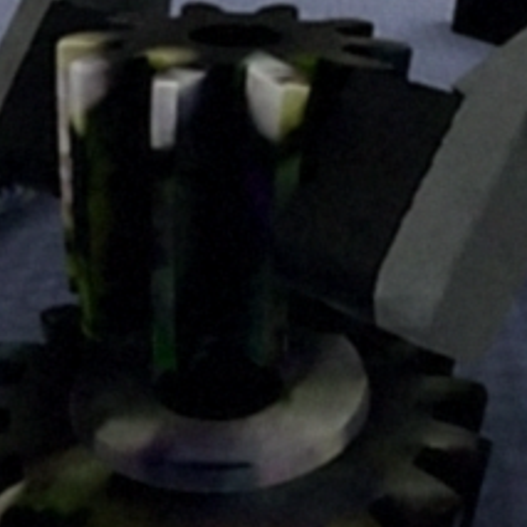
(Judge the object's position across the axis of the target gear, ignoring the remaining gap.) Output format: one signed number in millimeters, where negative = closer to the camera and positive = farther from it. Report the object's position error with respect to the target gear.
11.1
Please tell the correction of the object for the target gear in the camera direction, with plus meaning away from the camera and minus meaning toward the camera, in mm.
-11.1 mm
